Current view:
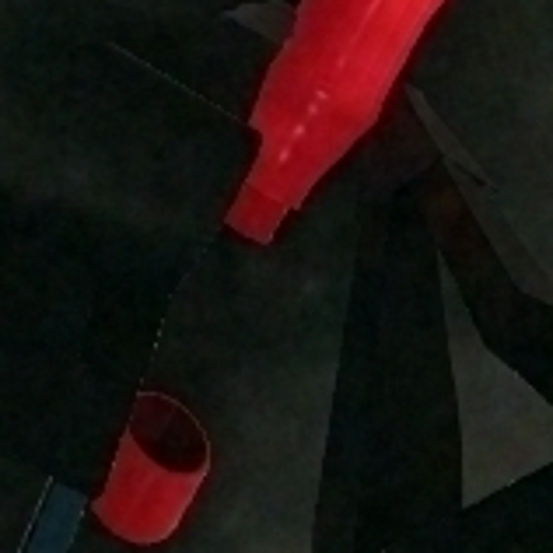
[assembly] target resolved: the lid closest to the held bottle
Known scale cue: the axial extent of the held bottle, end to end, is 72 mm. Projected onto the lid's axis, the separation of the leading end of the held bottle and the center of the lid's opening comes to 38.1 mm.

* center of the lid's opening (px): (167, 431)
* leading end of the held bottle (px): (239, 222)
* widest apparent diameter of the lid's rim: 93 px
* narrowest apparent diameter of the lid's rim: 56 px
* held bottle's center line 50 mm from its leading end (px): (355, 27)
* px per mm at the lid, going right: 5.3
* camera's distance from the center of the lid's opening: 13.5 cm
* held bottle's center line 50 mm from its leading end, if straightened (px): (357, 27)
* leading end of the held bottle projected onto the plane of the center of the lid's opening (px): (134, 394)
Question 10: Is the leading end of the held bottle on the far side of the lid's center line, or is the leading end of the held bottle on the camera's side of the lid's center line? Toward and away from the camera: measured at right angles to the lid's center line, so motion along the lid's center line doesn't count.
far side
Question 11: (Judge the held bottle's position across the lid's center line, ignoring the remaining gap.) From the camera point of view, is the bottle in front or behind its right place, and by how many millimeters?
Behind, 2.9 mm
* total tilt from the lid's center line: 1 degree
